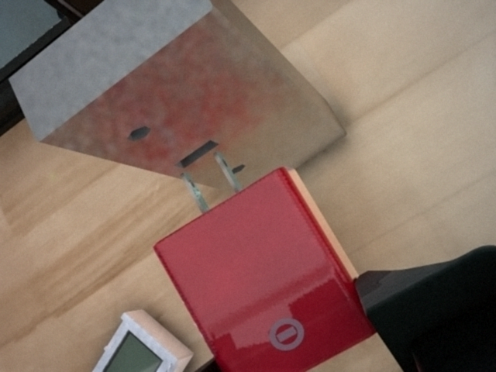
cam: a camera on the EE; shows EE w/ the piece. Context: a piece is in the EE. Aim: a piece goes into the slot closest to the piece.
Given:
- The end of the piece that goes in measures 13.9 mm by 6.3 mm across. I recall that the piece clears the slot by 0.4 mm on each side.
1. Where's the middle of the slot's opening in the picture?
(196, 154)
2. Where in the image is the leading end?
(200, 162)
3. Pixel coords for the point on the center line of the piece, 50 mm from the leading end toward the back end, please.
(279, 299)
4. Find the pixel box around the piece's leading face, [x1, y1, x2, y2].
[179, 150, 220, 174]
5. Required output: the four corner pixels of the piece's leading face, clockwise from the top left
(179, 173), (215, 150), (220, 152), (185, 174)
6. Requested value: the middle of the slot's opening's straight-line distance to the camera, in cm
19.0 cm
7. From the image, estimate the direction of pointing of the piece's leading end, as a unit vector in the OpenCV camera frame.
[-0.50, -0.86, 0.12]
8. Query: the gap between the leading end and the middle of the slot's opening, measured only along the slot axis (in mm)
3.2 mm
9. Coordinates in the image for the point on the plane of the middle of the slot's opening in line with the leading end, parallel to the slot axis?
(195, 154)
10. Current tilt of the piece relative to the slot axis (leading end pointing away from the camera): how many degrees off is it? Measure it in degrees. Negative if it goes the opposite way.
-10
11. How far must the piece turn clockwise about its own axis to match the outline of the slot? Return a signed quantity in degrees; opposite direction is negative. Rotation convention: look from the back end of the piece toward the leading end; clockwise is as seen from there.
-4
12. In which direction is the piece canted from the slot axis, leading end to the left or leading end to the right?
left
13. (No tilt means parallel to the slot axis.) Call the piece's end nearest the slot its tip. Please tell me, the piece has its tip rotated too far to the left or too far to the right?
Too far to the left.
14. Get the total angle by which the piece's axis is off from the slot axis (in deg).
10°
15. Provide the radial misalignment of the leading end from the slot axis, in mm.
0.5 mm
